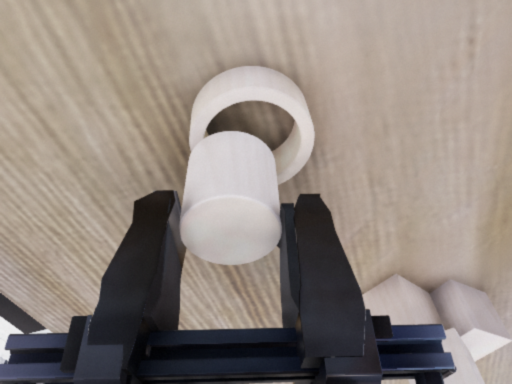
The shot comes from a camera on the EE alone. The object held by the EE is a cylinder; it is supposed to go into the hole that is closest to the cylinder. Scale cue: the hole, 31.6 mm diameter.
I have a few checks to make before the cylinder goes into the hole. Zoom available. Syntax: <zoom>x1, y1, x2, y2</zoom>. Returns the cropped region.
<zoom>170, 50, 390, 270</zoom>
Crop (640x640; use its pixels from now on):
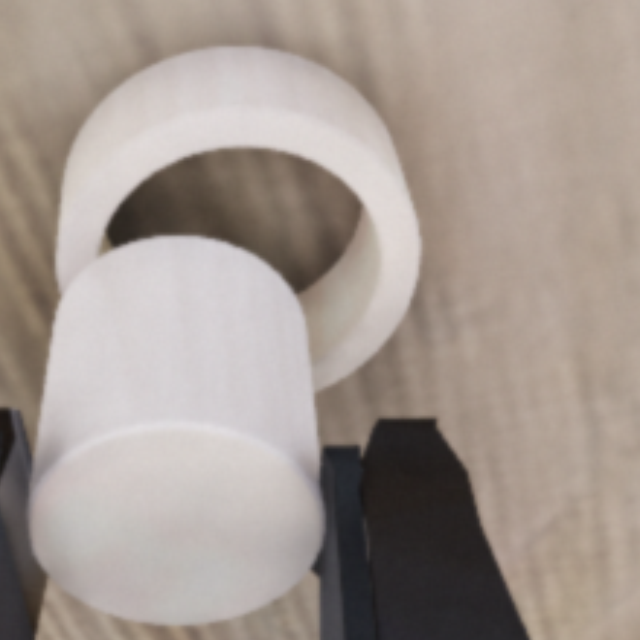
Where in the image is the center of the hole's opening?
x=240, y=275
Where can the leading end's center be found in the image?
x=180, y=340
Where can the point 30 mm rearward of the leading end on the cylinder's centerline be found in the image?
x=176, y=534
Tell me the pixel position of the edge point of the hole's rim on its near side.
x=234, y=148
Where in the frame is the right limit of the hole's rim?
x=382, y=266
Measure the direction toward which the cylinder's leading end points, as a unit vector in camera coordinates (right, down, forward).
[-0.03, -0.67, 0.74]
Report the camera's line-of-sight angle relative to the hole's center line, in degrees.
35°
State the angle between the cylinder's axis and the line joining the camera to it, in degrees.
38°
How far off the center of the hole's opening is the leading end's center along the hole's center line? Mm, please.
2 mm
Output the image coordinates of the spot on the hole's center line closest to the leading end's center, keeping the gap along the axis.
x=241, y=286
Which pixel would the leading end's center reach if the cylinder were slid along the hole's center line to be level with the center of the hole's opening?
x=180, y=328
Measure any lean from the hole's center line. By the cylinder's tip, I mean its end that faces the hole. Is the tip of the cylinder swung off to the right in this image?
Yes.
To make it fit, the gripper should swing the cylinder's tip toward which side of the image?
Left
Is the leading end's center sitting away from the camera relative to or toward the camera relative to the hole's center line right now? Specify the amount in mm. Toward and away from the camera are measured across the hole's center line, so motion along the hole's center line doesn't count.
away, 7 mm
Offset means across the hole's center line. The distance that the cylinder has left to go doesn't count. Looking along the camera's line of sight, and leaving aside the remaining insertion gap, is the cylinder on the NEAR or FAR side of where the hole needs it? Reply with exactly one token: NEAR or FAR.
FAR
